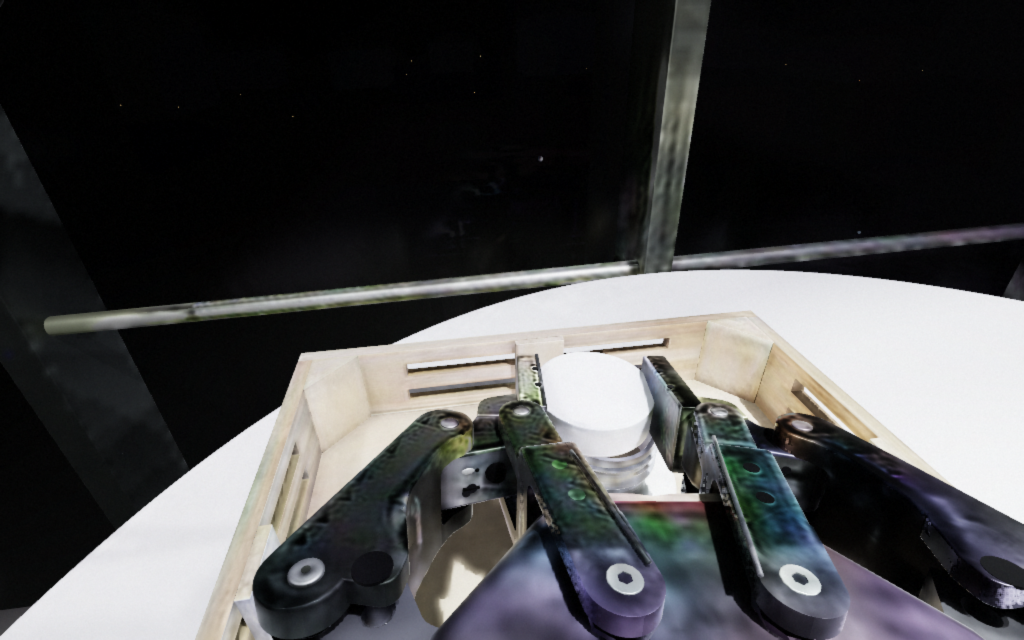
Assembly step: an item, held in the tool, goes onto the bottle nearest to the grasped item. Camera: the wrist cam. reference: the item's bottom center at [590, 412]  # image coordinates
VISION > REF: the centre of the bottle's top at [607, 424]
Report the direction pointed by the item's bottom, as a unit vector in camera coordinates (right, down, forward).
[-0.02, 0.85, 0.53]
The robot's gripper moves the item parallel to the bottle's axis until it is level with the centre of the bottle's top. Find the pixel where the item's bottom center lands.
[587, 436]
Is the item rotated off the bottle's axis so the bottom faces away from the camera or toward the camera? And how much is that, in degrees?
0°
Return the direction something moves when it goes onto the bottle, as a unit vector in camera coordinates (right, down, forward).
[0.01, 0.85, 0.52]
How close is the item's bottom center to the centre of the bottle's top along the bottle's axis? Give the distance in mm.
11.0 mm
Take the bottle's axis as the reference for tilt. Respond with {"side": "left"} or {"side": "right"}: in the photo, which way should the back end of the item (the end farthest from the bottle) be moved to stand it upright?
{"side": "left"}
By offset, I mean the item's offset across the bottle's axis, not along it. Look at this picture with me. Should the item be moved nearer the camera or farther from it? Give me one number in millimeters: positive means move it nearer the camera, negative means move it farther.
-7.6 mm
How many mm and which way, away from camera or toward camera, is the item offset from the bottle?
7.6 mm toward the camera.
